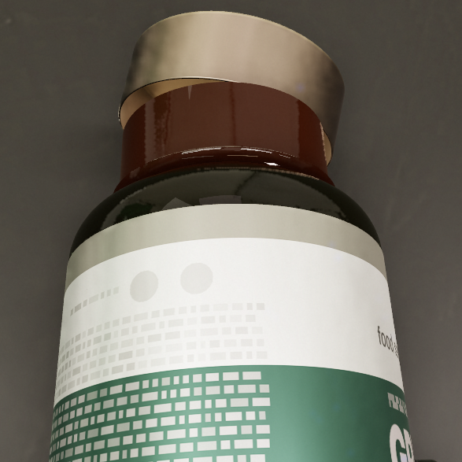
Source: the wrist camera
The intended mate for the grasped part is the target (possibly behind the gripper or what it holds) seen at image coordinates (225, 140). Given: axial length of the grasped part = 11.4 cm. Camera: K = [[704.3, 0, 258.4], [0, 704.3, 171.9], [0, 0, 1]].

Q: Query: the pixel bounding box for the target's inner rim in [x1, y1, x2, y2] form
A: [121, 77, 331, 187]
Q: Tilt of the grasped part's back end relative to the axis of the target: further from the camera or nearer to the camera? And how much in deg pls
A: nearer, 5.8°
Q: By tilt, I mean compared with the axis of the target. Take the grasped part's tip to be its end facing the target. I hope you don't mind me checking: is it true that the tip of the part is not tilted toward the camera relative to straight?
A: Yes
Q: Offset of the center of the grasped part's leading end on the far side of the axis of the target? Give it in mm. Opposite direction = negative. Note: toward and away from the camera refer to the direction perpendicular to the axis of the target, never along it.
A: -8.6
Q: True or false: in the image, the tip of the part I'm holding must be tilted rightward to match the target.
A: True
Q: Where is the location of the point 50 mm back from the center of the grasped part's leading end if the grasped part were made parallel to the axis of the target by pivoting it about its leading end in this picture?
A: (175, 363)
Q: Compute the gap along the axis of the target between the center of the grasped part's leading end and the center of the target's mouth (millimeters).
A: 5.5 mm
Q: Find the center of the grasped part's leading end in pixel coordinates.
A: (223, 143)
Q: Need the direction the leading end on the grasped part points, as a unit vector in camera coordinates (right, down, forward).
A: [-0.05, -0.86, 0.50]
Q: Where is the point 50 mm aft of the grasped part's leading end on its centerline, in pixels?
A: (229, 362)
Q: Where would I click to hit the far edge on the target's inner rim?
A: (215, 183)
